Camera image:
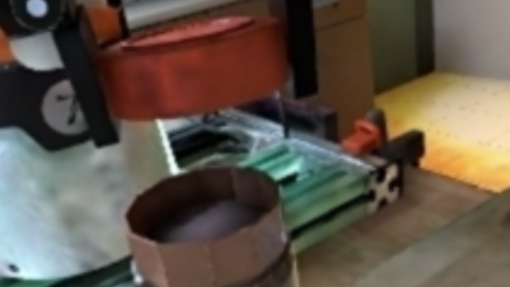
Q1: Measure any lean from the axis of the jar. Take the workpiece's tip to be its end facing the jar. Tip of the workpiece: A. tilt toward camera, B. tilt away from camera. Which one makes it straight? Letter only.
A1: B
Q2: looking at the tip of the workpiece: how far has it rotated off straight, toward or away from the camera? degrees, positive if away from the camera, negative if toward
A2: -2°
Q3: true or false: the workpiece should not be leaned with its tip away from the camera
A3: false
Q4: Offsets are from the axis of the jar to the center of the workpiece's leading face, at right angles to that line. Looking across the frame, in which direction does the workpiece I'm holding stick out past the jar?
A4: To the right.
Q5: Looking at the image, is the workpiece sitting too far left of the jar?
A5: No
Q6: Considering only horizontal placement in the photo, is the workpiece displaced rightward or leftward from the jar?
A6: It's displaced rightward.
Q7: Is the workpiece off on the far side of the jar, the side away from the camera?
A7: Yes
